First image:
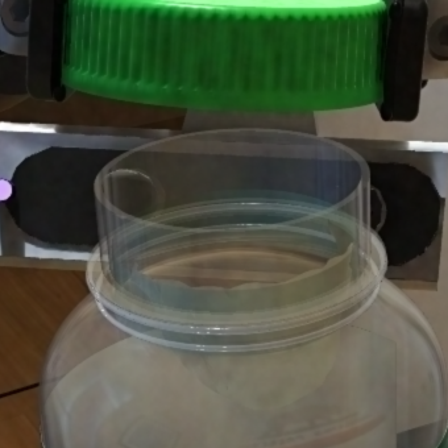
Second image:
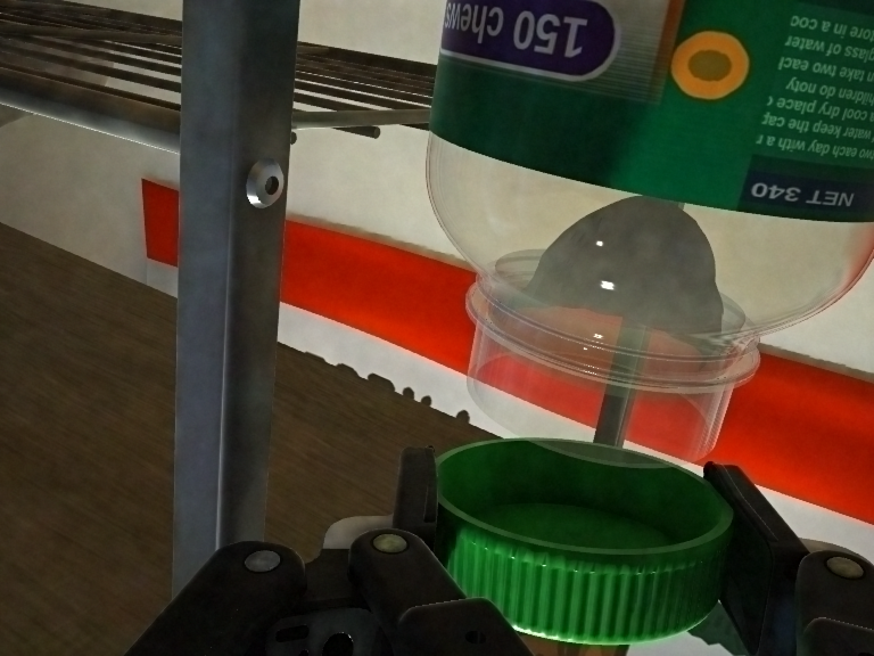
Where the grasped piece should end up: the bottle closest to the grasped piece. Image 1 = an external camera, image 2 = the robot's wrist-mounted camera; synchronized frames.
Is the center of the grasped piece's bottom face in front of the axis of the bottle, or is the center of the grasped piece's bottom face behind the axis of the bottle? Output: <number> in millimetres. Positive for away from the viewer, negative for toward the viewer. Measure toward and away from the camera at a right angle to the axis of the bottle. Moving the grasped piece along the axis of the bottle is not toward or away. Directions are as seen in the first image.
9.4
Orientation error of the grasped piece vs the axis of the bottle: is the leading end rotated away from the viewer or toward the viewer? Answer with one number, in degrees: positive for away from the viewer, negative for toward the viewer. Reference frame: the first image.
-11
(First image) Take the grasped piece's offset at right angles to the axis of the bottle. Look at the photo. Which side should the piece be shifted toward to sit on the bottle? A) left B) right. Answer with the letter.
B
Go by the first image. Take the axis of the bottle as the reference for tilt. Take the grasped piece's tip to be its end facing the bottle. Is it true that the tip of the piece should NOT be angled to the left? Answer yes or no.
yes
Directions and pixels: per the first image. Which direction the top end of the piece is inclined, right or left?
It is inclined to the right.
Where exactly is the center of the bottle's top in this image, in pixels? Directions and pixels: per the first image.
(231, 175)
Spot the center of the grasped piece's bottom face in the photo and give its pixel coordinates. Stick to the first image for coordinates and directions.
(222, 85)
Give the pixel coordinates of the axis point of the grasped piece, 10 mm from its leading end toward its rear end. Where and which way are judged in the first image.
(225, 30)
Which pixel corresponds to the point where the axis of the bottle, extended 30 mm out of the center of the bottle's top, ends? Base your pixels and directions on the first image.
(223, 13)
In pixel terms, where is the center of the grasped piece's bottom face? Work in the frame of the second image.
(574, 485)
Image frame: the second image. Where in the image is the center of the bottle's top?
(589, 401)
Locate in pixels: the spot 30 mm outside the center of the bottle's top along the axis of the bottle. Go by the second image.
(559, 526)
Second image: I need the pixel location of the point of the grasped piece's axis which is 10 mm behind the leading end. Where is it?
(569, 533)
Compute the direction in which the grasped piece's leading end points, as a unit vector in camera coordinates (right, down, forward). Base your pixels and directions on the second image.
[0.06, -0.98, -0.18]
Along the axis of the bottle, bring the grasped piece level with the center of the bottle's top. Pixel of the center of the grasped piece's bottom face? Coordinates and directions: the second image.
(589, 423)
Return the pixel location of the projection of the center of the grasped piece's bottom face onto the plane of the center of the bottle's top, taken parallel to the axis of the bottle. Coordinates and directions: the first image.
(225, 156)
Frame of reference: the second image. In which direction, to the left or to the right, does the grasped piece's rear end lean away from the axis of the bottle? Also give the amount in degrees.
8° right
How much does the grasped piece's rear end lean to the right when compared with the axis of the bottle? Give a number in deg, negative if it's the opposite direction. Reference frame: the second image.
8
